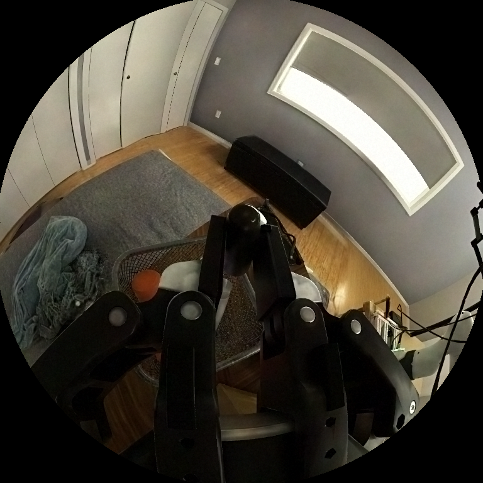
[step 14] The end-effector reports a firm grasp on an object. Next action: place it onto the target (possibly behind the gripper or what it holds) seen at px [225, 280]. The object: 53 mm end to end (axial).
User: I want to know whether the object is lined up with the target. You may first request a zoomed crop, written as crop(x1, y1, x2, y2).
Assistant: crop(180, 220, 280, 320)
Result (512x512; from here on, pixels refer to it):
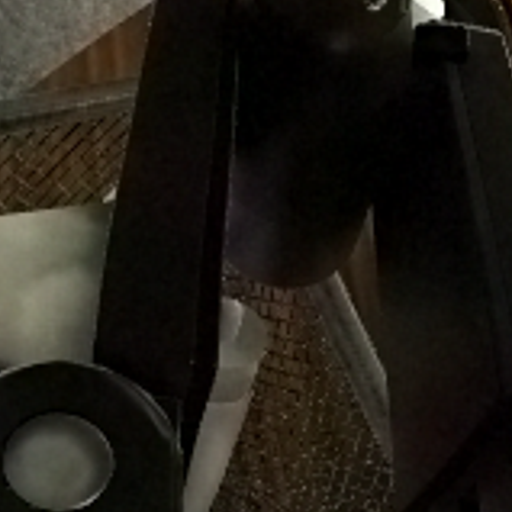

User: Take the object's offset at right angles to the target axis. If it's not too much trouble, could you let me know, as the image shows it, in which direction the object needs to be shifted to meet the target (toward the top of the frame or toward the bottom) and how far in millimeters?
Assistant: Toward the bottom of the frame, 2.3 mm

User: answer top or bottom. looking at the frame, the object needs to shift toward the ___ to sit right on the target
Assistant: bottom

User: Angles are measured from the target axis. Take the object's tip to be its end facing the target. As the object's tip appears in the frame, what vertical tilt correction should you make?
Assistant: Tip tilted down

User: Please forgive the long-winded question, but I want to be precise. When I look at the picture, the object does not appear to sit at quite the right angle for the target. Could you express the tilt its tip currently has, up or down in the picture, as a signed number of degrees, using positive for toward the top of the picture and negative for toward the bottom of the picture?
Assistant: +5°
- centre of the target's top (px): (232, 308)
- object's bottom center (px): (286, 218)
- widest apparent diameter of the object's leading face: 150 px
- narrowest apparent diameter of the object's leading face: 138 px
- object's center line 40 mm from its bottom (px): (319, 48)
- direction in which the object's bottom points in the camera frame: [-0.10, 0.46, 0.88]
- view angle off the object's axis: 21°
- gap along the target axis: 28.1 mm
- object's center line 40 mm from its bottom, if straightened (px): (416, 25)
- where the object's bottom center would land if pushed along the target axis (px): (234, 294)
